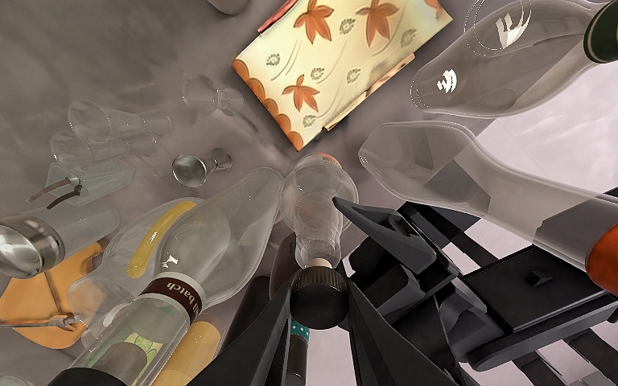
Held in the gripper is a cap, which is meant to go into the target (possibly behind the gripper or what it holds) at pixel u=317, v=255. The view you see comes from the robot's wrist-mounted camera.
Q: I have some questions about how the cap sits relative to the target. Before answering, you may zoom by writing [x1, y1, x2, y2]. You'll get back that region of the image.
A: [250, 200, 370, 320]
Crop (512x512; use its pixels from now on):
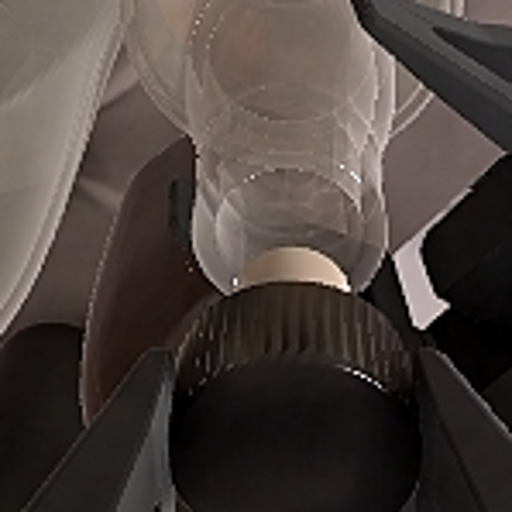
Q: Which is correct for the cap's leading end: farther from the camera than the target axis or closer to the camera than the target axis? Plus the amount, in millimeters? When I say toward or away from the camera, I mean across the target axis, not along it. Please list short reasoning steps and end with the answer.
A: Leading end at (291, 289), target at (288, 237)
Gap along the axis ≈ 14.7 mm
Pushed straight in, it lands at (291, 225)
Its miss has a component of 11.7 px closer to the camera
Scale that way ≈ 5.64 px/mm
Offset = 11.7 / 5.64 = 2.1 mm
Answer: Closer, 2.1 mm
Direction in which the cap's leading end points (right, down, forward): [0.03, -0.33, 0.94]
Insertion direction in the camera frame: [0.04, -0.32, 0.95]
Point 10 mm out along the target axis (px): (288, 280)
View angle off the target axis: 35°
